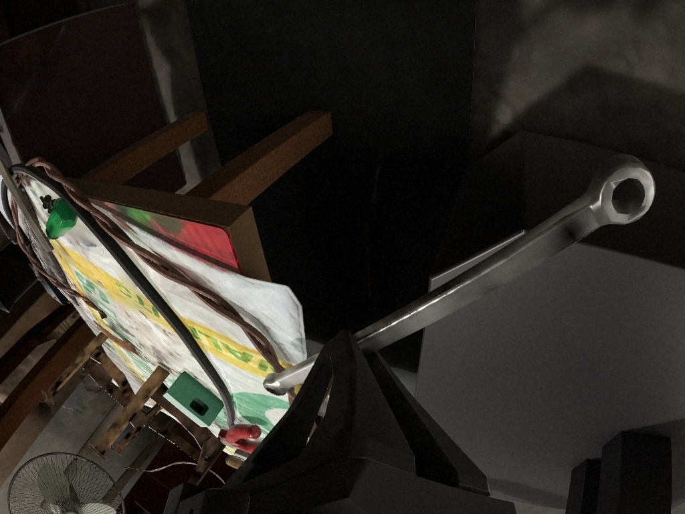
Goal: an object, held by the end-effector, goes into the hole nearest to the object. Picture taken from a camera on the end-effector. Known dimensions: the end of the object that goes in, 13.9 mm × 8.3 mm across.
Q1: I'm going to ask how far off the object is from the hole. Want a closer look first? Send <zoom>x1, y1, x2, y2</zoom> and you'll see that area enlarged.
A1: <zoom>160, 290, 340, 470</zoom>
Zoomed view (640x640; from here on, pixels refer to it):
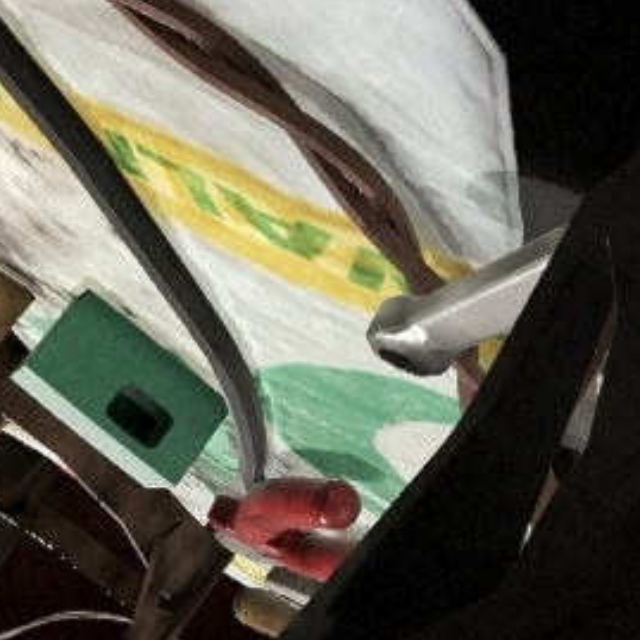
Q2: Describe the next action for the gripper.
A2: Tilt the object's tail end 4° left and 6° down in the image, pivoting on its leading end. Turn it 6° clockwise, as seen from its tail end. Then slide it straight in.
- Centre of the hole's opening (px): (139, 416)
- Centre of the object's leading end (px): (392, 346)
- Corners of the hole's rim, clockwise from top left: (127, 378), (177, 418), (152, 453), (101, 412)
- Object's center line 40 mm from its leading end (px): (529, 284)
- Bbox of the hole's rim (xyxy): [101, 378, 177, 453]
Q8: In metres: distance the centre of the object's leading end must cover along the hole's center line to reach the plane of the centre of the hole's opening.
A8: Unclear from nearly end-on: roughly 0.1840 to 0.2250 m. A look from the side would help.
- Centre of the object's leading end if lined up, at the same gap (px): (395, 344)
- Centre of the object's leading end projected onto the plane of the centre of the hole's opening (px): (138, 416)
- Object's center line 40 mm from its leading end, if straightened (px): (509, 310)
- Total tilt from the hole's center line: 7°
